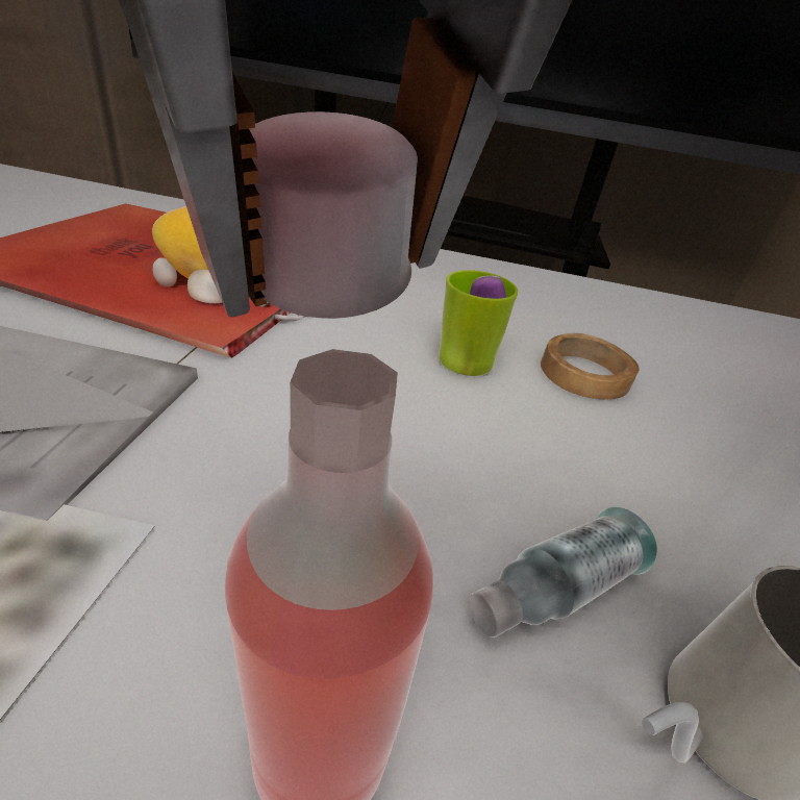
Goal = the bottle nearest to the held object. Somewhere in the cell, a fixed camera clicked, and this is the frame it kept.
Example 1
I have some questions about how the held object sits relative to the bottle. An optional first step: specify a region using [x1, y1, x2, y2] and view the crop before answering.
[80, 70, 480, 470]
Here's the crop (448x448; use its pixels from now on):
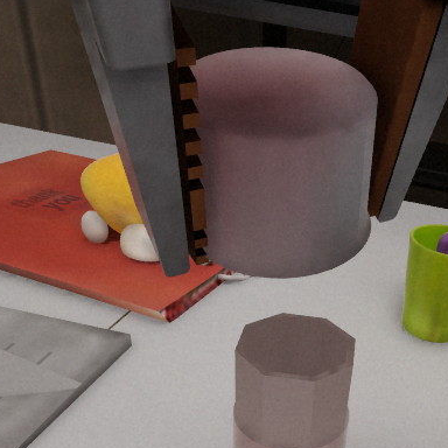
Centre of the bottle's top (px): (297, 344)
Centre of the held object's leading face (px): (280, 219)
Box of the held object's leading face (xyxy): [186, 171, 371, 277]
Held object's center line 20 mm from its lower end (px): (276, 101)
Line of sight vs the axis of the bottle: 56°
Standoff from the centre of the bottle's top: 25.0 mm
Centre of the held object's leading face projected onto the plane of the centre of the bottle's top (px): (274, 339)

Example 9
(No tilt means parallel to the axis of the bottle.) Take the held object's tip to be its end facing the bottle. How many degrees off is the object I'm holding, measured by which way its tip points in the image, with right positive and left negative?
4°

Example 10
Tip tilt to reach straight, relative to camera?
13° toward the camera.

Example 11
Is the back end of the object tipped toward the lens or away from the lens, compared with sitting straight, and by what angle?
Toward the lens, 13°

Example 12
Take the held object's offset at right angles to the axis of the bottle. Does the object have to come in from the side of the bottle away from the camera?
Yes

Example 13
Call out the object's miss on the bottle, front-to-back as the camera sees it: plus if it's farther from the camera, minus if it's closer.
+1.0 mm

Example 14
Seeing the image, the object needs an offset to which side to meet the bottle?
The right

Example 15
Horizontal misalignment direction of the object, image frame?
left
